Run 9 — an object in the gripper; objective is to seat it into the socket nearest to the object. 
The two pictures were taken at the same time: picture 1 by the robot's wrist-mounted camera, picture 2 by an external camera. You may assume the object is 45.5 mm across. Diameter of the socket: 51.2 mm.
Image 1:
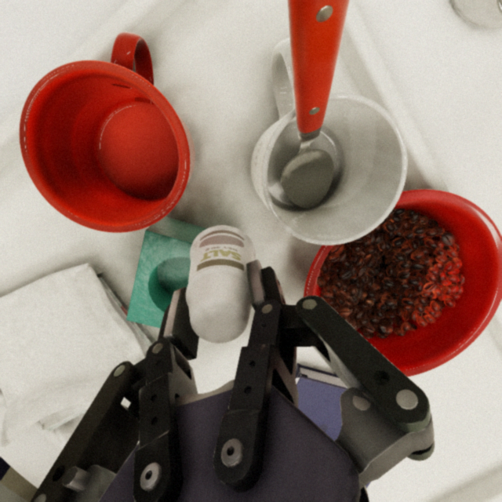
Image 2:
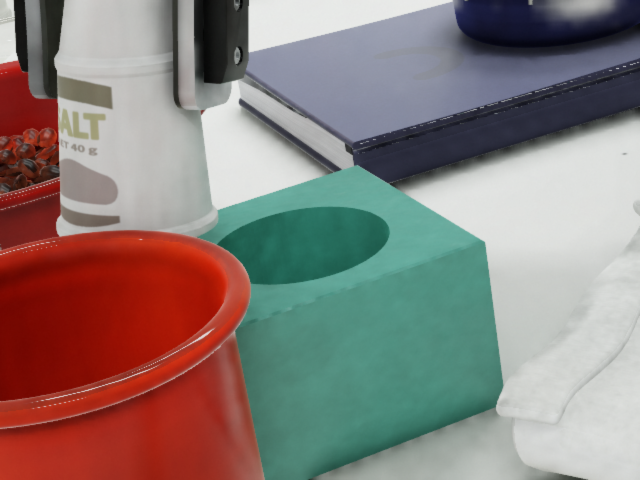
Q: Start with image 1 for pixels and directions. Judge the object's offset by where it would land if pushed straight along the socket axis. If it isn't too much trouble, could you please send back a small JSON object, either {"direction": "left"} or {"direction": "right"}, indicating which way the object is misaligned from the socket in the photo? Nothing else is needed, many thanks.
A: {"direction": "right"}

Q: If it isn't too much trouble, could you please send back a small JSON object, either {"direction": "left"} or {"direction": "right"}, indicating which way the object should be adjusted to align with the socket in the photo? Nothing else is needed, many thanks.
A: {"direction": "left"}

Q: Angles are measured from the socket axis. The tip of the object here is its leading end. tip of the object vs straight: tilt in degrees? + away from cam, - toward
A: -9°

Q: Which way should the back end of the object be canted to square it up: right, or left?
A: It should be canted left.

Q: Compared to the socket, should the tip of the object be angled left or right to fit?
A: Right.

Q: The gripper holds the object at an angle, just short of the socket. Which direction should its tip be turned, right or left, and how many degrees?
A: Right, 3 degrees

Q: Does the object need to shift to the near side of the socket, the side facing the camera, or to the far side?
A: far
